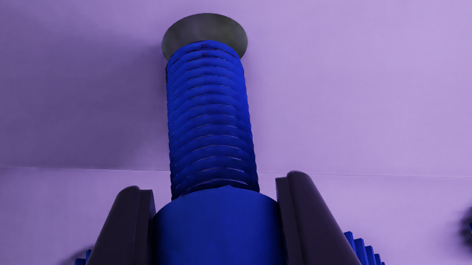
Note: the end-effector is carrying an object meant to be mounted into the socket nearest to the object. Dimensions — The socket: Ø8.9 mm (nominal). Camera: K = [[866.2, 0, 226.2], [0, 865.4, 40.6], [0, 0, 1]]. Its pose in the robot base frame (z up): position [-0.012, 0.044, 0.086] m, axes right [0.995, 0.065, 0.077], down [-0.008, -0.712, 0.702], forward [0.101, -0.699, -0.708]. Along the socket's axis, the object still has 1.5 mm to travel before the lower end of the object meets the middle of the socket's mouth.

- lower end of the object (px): (204, 68)
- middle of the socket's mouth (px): (204, 45)
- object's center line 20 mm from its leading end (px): (218, 226)
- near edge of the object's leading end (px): (202, 40)
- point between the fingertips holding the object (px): (226, 233)
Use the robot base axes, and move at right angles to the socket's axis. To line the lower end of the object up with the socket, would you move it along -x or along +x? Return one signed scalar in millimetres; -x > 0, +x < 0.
0
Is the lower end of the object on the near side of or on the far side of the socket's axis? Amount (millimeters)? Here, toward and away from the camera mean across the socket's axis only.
far side, 2 mm
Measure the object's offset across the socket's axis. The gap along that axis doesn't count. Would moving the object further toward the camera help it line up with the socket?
Yes
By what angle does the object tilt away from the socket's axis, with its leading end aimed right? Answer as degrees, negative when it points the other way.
0
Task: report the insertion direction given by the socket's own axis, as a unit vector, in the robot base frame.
[0.00, 0.00, -1.00]
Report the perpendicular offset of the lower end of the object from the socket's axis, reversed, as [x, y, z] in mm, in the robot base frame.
[0.0, 1.9, 0.0]
